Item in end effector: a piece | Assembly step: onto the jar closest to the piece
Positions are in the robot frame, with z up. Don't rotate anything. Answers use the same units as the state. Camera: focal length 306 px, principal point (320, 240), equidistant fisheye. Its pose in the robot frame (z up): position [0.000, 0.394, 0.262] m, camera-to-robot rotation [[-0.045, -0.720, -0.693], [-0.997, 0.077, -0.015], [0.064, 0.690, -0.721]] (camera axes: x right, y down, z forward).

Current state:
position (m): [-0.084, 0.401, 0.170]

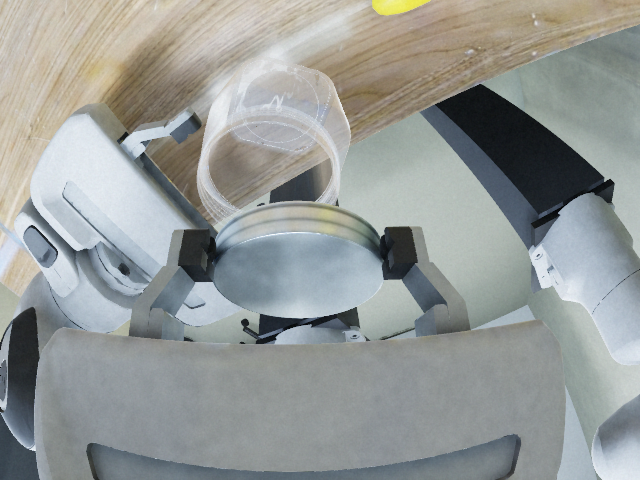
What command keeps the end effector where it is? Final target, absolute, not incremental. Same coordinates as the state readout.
[-0.084, 0.401, 0.170]
